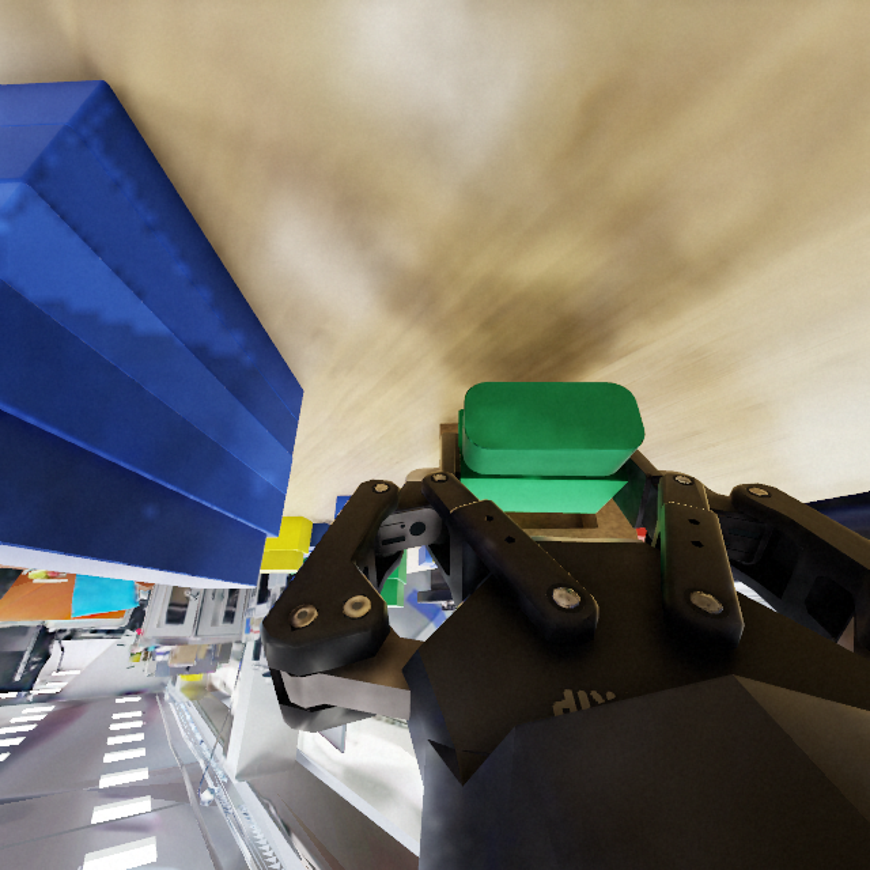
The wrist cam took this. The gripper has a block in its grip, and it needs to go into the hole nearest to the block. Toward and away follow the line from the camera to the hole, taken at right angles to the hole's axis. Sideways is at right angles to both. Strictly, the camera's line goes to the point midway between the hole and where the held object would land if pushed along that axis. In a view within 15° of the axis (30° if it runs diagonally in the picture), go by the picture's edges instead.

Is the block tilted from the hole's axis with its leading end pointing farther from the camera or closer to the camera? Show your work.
Leading end at [523, 480]
50 mm back along its center line: [546, 426]
If it were straight, that would be at [544, 434]
The difference has a component of 7.6 px farther from the camera
At about 2.44 px/mm, that's 7.6 / 2.44 = 3.1 mm
Its back end leans asin(3.1 / 50) = 4° that way, so its leading end points closer to the camera
Answer: closer
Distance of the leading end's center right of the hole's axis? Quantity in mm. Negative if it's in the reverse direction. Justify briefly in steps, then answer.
Leading end at [523, 480], hole at [532, 498]
Gap along the axis ≈ 30.0 mm
Pushed straight in, it lands at [515, 498]
Its miss has a component of 15.0 px left
Scale that way ≈ 1.89 px/mm
Offset = 15.0 / 1.89 = 7.9 mm
Answer: -7.9
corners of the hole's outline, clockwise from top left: [471, 471], [587, 469], [598, 528], [474, 529]
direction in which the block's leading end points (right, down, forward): [0.04, 0.50, 0.87]
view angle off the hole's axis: 20°
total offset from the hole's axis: 9.1 mm
